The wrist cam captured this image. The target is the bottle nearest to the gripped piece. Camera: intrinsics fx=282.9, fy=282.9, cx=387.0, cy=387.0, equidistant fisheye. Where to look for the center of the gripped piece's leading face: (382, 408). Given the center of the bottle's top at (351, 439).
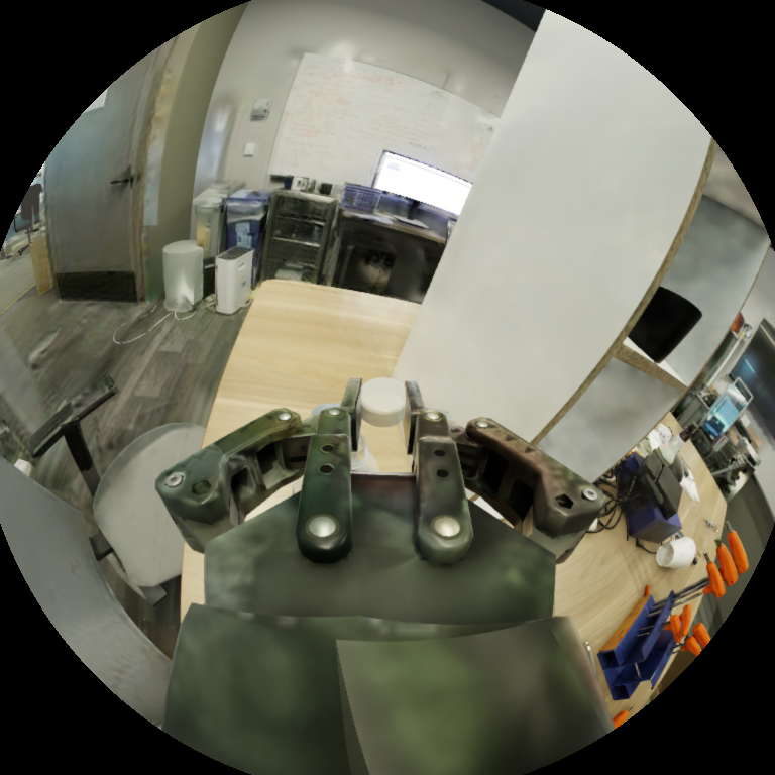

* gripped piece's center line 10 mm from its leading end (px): (383, 395)
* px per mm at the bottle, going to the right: 1.6
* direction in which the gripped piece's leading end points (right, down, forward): [-0.05, 0.71, 0.70]
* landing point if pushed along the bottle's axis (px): (365, 446)
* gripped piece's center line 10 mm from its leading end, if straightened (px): (388, 395)
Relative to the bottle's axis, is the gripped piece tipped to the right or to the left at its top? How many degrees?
left, 14 degrees
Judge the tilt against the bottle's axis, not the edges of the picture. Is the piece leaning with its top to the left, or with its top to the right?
Top to the left
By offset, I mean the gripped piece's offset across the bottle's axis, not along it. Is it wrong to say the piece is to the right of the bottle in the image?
No
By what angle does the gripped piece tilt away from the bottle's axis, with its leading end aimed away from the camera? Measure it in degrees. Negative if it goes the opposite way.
+6
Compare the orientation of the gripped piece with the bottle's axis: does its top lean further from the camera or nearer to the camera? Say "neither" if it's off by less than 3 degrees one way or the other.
nearer
